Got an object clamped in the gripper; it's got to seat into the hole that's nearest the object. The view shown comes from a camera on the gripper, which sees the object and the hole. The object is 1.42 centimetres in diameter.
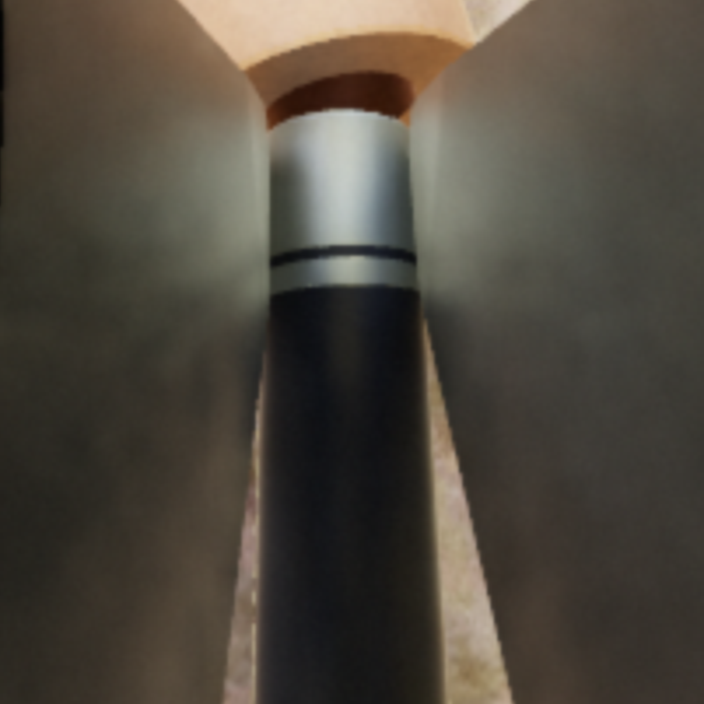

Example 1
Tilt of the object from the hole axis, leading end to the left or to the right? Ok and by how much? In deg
11° right
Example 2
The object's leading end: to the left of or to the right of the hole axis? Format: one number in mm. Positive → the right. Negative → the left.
0
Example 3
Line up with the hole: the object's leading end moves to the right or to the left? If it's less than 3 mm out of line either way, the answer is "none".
none
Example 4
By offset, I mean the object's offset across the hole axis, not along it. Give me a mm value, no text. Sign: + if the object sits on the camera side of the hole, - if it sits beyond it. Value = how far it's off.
2
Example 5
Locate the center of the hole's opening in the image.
[340, 110]
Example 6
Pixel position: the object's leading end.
[339, 126]
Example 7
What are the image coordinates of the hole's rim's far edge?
[346, 139]
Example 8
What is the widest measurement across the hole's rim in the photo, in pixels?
158
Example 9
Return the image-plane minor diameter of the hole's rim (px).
65
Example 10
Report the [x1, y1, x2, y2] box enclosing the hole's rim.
[261, 71, 416, 144]
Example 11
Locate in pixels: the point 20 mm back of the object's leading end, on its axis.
[344, 345]
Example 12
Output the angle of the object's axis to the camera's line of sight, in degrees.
68
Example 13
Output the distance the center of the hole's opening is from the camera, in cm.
8.2 cm
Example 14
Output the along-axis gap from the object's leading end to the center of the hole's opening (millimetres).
2
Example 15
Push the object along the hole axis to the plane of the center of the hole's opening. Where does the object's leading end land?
[334, 104]
